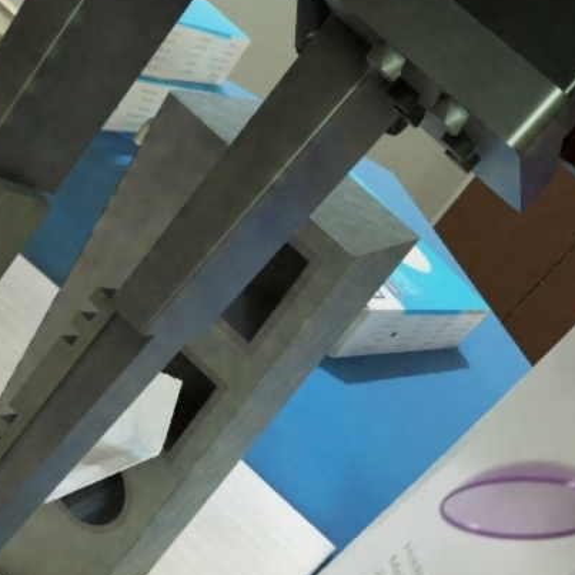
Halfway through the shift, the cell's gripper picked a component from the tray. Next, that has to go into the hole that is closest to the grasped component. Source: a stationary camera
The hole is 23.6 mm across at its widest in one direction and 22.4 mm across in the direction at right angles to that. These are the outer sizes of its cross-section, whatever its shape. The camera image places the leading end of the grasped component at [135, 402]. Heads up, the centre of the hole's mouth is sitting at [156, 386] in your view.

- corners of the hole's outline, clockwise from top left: [144, 316], [217, 386], [168, 453], [100, 385]
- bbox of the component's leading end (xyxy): [92, 350, 182, 453]
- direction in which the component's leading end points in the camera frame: [0.39, -0.21, 0.90]
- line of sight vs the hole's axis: 36 deg
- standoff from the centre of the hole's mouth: 6.6 mm
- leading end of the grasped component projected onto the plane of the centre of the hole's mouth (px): [151, 395]
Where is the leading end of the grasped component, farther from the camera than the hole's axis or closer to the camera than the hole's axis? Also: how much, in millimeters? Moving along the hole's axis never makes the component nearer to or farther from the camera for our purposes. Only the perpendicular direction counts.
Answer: farther, 2.3 mm
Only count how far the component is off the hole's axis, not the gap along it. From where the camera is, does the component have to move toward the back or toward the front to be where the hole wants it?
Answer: front
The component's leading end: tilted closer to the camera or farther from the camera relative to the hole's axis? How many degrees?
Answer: farther, 7 deg
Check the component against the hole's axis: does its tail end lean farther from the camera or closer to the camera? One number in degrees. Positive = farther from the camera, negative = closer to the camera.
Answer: -7
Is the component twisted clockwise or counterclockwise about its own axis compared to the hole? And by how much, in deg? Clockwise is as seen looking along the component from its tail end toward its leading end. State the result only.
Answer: counterclockwise, 21 deg
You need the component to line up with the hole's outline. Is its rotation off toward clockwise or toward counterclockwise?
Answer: It's off toward counterclockwise.
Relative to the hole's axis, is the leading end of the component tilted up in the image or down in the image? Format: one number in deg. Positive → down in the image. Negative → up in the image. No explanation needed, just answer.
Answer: 3
